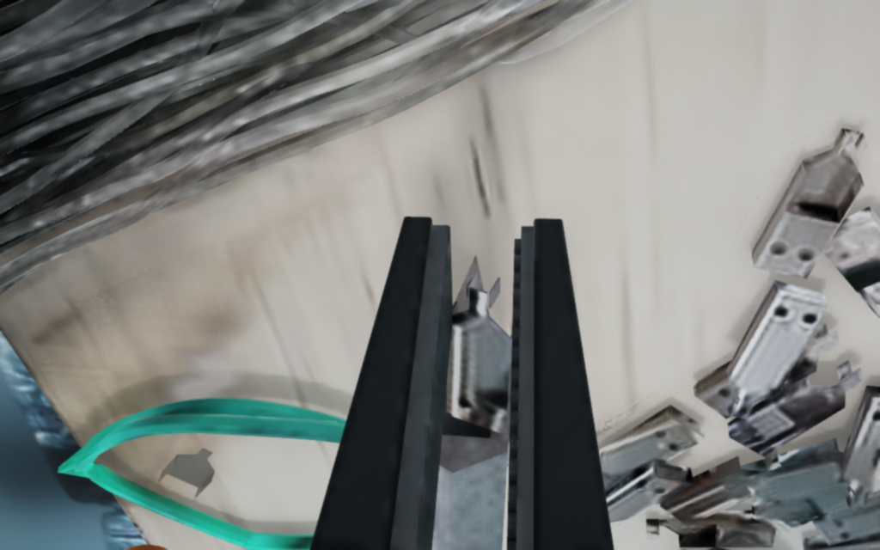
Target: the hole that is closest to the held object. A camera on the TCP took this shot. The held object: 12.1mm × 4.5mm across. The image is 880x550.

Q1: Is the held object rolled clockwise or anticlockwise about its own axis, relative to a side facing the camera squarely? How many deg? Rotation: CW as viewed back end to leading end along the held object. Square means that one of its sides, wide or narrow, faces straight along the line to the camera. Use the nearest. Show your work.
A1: Across its leading end, its midline runs from (451,406) to (510,426)
Square to the camera, that would run from (448,415) to (512,417)
So it's rolled about 22° clockwise
So: Clockwise, 22°
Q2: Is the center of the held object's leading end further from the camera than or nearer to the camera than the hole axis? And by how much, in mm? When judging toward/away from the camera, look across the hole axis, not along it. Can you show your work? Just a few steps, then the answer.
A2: Leading end at (480,416), hole at (457,424)
Gap along the axis ≈ 2.8 mm
Pushed straight in, it lands at (480,425)
Its miss has a component of 0.2 px nearer to the camera
Scale that way ≈ 4.17 px/mm
Offset = 0.2 / 4.17 = 0.0 mm
So: 0.0 mm
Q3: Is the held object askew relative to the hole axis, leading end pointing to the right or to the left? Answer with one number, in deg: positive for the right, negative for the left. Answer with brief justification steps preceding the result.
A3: Leading end at (480,416)
30 mm back along its center line: (483,303)
If it were straight, that would be at (483,304)
The difference has a component of 0.8 px to the left
At about 5.95 px/mm, that's 0.8 / 5.95 = 0.1 mm
Its back end leans asin(0.1 / 30) = 0° that way
So: 0
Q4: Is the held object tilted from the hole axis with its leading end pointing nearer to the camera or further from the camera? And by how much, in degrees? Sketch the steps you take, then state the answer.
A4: Leading end at (480,416)
30 mm back along its center line: (483,303)
If it were straight, that would be at (483,304)
The difference has a component of 0.4 px further from the camera
At about 4.21 px/mm, that's 0.4 / 4.21 = 0.1 mm
Its back end leans asin(0.1 / 30) = 0° that way
So: 0°
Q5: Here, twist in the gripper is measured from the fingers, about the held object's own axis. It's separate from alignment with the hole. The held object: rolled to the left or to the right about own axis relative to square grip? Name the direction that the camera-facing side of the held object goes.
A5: Left
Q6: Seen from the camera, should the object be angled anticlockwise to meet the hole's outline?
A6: Yes
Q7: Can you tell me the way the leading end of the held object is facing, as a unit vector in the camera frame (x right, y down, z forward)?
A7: [0.02, 0.73, 0.68]
